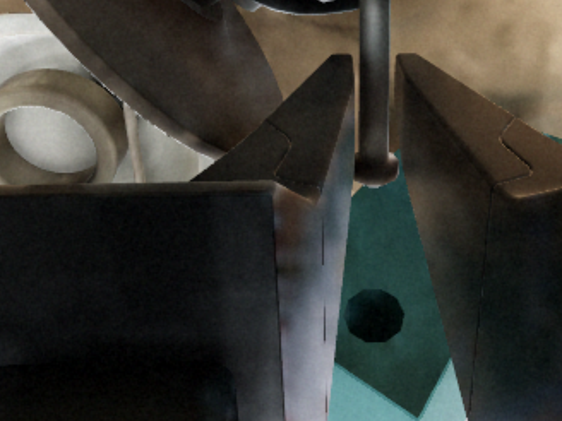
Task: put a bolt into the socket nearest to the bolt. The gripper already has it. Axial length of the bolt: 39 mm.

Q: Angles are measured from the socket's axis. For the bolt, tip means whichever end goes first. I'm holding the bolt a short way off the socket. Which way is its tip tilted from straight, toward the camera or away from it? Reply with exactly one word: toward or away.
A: toward
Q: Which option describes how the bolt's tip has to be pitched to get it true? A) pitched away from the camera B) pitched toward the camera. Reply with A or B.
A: A
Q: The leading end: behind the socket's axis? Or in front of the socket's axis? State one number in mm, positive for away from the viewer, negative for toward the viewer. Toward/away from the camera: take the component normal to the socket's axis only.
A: 3.8
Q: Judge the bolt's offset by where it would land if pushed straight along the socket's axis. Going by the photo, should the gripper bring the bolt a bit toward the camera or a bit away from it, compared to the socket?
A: A bit toward the camera, 3.8 mm.
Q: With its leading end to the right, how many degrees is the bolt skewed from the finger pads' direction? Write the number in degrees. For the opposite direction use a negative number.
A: -1
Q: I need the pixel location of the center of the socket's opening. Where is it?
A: (373, 314)
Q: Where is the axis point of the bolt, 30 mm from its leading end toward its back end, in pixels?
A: (374, 33)
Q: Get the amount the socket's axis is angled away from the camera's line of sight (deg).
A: 39°
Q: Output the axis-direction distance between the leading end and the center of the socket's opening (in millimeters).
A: 32.1 mm
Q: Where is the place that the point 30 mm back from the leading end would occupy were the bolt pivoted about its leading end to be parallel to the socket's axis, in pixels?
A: (374, 45)
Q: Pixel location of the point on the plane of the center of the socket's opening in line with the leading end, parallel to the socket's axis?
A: (372, 299)
